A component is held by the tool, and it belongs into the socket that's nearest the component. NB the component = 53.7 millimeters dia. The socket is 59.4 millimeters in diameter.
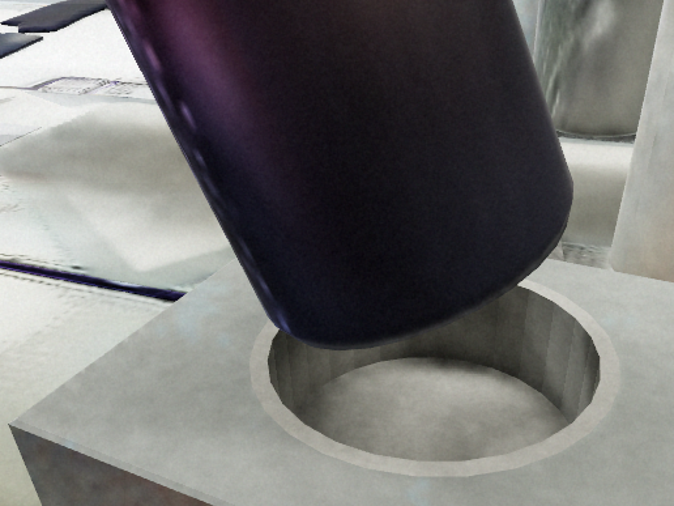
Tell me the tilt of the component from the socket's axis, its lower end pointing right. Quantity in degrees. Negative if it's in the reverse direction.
22
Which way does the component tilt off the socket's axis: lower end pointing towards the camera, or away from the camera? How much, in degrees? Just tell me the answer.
2 deg towards
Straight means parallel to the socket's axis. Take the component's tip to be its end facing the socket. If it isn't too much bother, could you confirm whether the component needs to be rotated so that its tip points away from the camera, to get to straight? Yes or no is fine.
Yes
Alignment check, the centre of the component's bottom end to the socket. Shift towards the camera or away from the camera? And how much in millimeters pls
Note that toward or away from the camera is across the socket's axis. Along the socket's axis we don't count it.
1 mm towards
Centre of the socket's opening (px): [431, 348]
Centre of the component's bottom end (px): [419, 258]
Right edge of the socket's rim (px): [598, 352]
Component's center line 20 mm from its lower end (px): [372, 149]
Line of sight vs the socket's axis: 56 deg
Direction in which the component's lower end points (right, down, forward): [0.40, 0.77, 0.49]
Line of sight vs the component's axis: 67 deg
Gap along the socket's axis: 18 mm
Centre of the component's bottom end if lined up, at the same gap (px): [434, 260]
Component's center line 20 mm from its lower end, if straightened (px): [421, 140]
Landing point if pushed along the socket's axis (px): [417, 346]
